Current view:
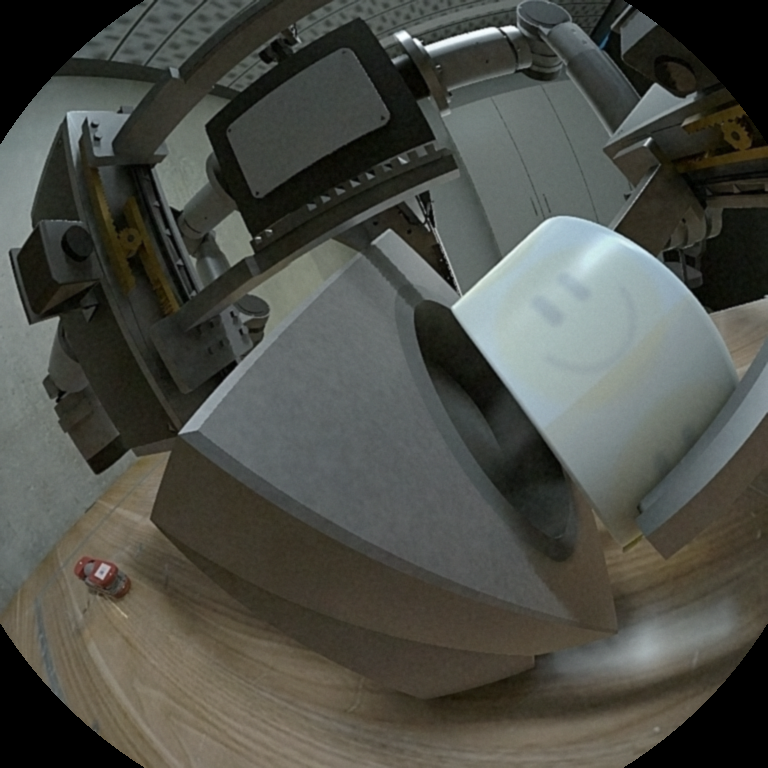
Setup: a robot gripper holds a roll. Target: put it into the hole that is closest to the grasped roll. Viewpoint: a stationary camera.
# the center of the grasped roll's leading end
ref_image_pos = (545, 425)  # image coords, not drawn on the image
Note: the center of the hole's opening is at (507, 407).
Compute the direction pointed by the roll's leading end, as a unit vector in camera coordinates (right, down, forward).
[-0.69, 0.63, 0.36]
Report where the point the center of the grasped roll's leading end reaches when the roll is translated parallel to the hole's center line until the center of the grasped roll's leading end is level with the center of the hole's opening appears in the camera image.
(519, 440)
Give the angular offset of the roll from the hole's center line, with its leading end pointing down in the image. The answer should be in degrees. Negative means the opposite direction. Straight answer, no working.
6
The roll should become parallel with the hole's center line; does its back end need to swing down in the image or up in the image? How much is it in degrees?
Down, 6 degrees
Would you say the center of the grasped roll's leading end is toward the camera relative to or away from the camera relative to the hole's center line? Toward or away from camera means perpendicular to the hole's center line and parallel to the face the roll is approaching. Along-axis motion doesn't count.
Toward
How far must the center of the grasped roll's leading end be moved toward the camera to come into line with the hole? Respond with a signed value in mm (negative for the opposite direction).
-5
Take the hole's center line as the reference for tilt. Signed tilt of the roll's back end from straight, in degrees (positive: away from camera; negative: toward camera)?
+8°
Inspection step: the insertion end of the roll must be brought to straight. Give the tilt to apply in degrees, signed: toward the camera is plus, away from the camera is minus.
-8°
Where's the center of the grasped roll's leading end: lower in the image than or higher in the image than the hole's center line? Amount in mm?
Lower, 8 mm
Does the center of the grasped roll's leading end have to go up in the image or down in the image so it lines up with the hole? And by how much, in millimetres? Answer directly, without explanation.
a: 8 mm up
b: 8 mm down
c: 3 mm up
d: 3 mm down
a
